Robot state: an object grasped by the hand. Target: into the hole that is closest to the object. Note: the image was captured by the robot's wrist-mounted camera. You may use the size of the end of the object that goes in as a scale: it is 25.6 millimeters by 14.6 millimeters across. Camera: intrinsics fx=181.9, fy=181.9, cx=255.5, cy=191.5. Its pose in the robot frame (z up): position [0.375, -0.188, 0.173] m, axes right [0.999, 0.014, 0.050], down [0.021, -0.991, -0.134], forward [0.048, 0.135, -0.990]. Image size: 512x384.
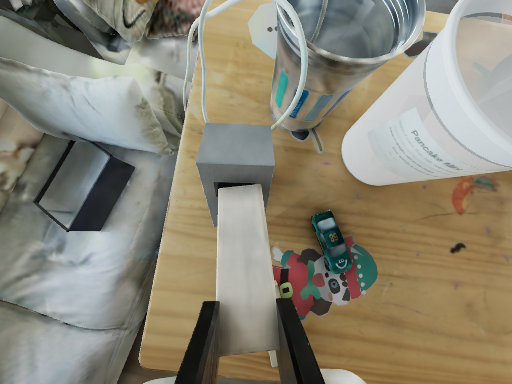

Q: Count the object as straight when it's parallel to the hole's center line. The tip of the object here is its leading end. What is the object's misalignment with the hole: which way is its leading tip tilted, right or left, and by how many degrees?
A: Left, 5.1 degrees
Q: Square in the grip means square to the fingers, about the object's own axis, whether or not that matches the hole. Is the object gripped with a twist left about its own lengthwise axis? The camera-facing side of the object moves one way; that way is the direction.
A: yes
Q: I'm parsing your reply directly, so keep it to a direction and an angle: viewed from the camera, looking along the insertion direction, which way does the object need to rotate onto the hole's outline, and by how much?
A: clockwise 6.1°
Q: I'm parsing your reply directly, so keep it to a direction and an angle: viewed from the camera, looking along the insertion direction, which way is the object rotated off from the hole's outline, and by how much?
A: counterclockwise 6.1°
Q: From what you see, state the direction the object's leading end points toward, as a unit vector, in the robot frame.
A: [-0.09, 0.89, -0.44]
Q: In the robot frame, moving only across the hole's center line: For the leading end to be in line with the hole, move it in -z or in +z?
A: -z
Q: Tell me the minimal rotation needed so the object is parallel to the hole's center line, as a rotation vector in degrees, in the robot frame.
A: [-3, -2, -4]
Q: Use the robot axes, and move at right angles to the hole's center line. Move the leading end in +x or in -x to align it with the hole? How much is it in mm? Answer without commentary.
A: -x, 3.9 mm
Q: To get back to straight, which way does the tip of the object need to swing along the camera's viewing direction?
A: Away from the camera
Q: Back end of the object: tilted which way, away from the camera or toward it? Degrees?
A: Away from the camera, 2.9°
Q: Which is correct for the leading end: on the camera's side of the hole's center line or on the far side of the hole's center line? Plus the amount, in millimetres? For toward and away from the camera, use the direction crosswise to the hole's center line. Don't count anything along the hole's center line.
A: camera's side, 3.1 mm
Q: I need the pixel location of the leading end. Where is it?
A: [241, 192]
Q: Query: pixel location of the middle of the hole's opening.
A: [235, 190]
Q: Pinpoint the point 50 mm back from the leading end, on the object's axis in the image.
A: [246, 279]
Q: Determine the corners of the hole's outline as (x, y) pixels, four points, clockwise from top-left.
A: [213, 182], [256, 183], [255, 197], [216, 196]
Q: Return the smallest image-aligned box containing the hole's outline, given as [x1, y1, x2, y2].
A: [213, 182, 256, 197]
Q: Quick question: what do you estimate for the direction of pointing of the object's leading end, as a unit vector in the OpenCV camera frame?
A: [-0.09, -0.83, 0.55]
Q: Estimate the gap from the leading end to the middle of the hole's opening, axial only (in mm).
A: 3.6 mm
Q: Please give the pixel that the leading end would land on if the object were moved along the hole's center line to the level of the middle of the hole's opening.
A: [241, 187]
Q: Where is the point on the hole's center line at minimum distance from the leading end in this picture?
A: [235, 194]
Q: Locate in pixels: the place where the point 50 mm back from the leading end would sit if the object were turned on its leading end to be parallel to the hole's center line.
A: [236, 278]
